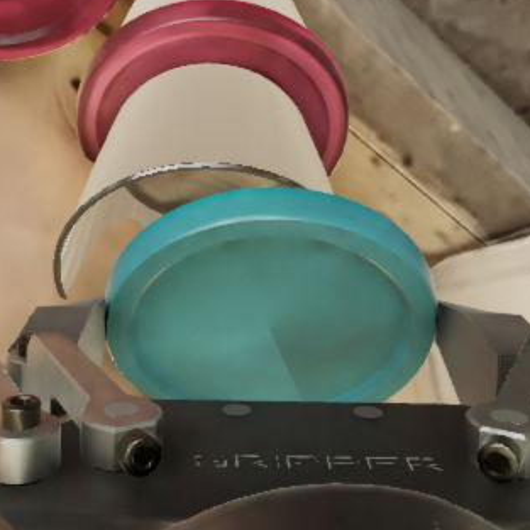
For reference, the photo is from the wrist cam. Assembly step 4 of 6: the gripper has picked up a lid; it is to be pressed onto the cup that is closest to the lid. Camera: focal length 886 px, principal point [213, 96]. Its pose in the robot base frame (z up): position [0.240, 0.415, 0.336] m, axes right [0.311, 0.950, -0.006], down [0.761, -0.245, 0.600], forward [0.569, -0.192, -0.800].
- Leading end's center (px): [268, 308]
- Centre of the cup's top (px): [207, 281]
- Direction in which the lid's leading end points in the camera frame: [0.01, -0.59, 0.81]
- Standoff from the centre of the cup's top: 3.4 mm
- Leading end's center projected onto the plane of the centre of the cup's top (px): [268, 297]

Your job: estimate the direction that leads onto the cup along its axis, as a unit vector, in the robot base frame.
[0.00, 0.00, -1.00]

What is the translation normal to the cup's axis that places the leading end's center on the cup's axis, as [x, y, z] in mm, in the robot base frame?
[-10.5, -12.7, 0.0]

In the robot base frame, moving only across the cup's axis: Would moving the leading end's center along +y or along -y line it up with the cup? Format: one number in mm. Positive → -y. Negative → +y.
12.7

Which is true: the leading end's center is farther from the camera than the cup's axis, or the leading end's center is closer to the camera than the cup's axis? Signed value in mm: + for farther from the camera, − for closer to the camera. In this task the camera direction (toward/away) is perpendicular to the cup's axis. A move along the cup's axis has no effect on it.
6.5

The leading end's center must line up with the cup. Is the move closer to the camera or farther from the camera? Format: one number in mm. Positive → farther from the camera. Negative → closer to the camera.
-6.5

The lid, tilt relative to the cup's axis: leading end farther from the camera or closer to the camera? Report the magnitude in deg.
1° farther

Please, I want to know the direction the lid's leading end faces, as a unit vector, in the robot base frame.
[0.01, 0.00, -1.00]

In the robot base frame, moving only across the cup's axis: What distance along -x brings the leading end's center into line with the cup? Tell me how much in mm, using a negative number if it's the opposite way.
10.5
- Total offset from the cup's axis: 16.4 mm
